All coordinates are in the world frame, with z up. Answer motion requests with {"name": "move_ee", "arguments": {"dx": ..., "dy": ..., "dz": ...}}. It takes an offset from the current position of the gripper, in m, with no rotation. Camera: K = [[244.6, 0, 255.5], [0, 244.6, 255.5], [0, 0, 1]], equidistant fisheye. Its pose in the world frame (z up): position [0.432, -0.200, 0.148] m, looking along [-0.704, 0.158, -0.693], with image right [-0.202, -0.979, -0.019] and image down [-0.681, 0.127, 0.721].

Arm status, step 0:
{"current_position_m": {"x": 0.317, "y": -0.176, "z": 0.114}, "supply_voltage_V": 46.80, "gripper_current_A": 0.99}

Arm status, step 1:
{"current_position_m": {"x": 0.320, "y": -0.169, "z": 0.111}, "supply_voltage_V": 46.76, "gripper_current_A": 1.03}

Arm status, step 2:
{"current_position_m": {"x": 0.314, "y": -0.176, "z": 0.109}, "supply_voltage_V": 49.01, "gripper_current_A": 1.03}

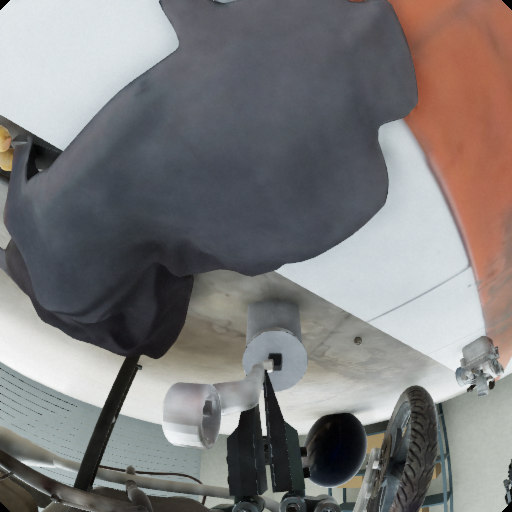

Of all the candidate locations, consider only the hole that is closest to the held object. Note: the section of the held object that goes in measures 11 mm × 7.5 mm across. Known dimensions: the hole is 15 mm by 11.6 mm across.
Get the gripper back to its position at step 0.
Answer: {"name": "move_ee", "arguments": {"dx": 0.003, "dy": 0.000, "dz": 0.005}}

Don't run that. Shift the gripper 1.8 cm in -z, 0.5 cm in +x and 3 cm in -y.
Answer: {"name": "move_ee", "arguments": {"dx": 0.005, "dy": -0.030, "dz": -0.018}}

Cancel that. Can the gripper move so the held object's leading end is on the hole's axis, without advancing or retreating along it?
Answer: {"name": "move_ee", "arguments": {"dx": 0.001, "dy": -0.005, "dz": -0.002}}
